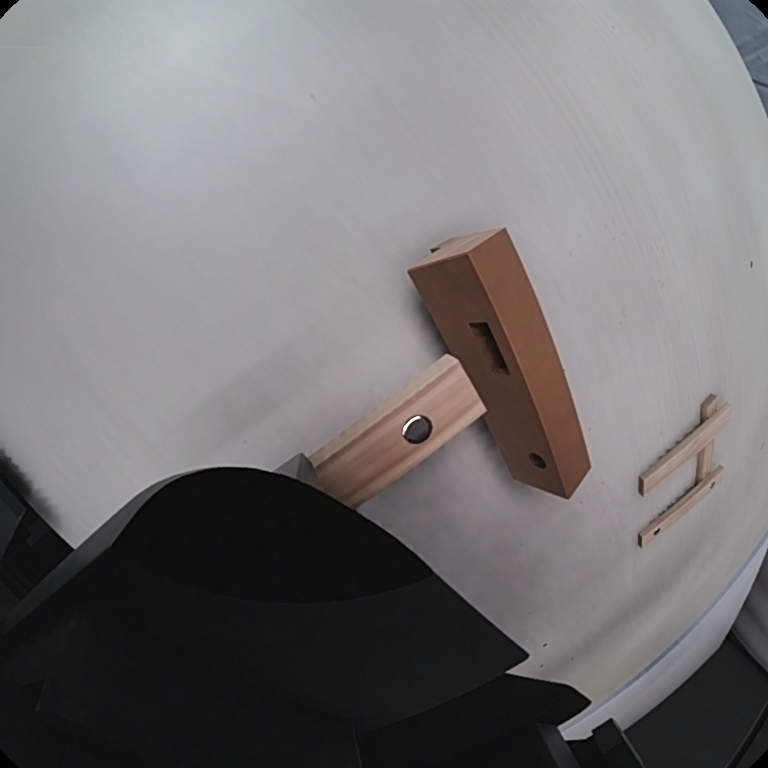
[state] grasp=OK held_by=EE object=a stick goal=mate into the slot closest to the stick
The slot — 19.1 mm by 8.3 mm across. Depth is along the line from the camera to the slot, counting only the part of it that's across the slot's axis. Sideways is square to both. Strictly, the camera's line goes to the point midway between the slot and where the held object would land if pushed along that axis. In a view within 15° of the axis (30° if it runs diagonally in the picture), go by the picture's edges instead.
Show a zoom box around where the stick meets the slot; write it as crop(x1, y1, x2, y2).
crop(280, 180, 610, 510)
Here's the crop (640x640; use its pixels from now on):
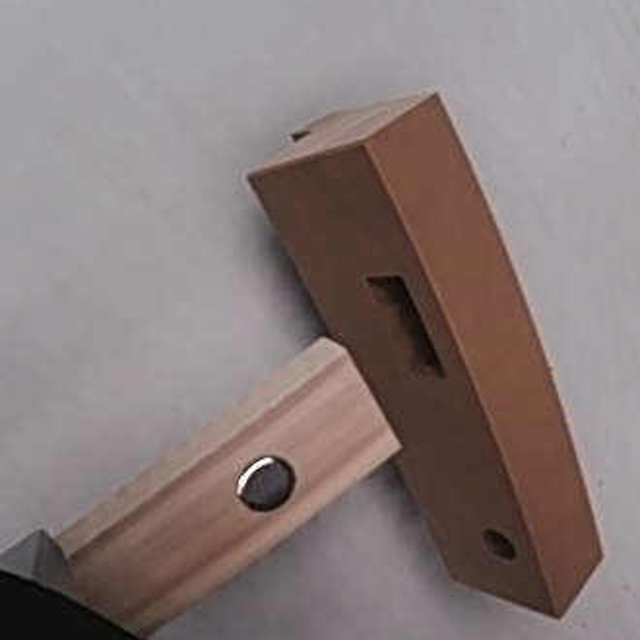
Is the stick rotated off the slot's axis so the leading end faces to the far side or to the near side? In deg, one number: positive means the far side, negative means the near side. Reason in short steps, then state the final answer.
If it were straight, the stick would be seen about 61° from end-on
It's seen about 77° from end-on
Its back end leans 77 - 61 = 16° to the far side, so its leading end points to the near side
So: -16
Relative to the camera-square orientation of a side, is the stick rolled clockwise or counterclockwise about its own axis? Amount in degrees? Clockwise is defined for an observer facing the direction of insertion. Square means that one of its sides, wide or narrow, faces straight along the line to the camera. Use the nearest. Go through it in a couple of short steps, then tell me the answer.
Across its leading end, its midline runs from (333, 341) to (390, 439)
Square to the camera, that would run from (323, 341) to (403, 444)
So it's rolled about 31° clockwise
So: Clockwise, 31°
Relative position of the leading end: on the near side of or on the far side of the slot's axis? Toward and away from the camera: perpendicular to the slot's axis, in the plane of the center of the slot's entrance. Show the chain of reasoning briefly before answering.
Leading end at (363, 392), slot at (407, 327)
Gap along the axis ≈ 19.3 mm
Pushed straight in, it lands at (444, 313)
Its miss has a component of 36.9 px to the near side
Scale that way ≈ 3.82 px/mm
Offset = 36.9 / 3.82 = 9.7 mm
So: Near side
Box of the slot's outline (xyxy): [365, 275, 447, 377]
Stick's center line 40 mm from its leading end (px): (126, 572)
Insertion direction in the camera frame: [0.73, -0.60, 0.33]
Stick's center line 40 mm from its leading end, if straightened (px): (139, 597)
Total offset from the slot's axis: 10.0 mm
